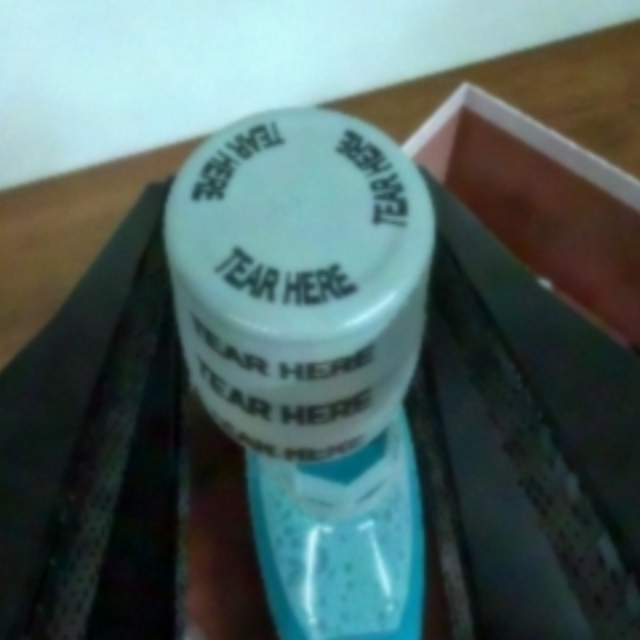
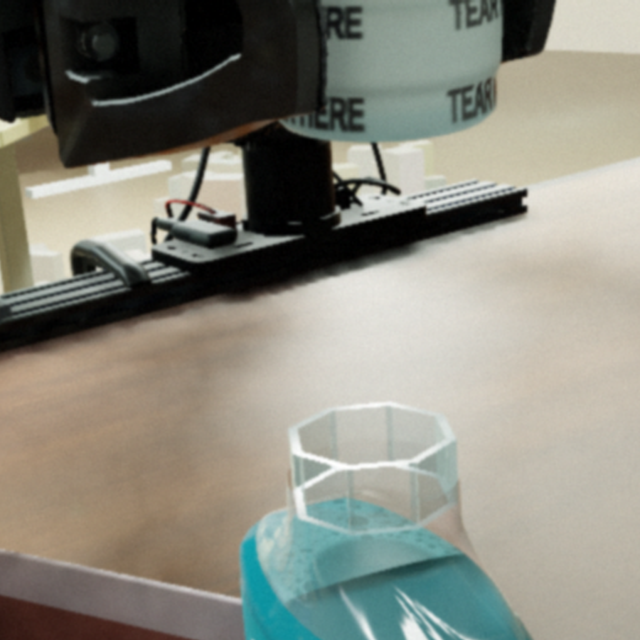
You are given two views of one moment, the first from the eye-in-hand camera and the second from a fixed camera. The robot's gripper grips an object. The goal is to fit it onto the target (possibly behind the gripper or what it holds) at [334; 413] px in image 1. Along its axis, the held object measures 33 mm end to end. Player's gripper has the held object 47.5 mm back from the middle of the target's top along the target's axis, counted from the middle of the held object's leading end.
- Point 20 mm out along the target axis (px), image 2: (363, 310)
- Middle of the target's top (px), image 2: (369, 433)
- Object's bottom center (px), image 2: (384, 115)
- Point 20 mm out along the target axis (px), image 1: (336, 377)
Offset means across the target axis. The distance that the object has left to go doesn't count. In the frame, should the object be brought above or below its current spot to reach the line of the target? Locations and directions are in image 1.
Above
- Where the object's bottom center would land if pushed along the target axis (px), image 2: (397, 418)
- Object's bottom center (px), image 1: (301, 338)
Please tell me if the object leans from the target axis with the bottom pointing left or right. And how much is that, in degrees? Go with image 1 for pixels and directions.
0 degrees
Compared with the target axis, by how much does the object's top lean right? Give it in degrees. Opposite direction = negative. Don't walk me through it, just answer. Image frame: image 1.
0
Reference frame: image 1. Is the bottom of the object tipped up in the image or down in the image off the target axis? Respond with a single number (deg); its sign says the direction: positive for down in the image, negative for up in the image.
5
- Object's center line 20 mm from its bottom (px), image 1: (299, 261)
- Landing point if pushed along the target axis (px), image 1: (303, 436)
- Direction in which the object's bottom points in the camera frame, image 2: [0.07, 0.89, 0.44]
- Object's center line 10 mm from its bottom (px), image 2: (383, 45)
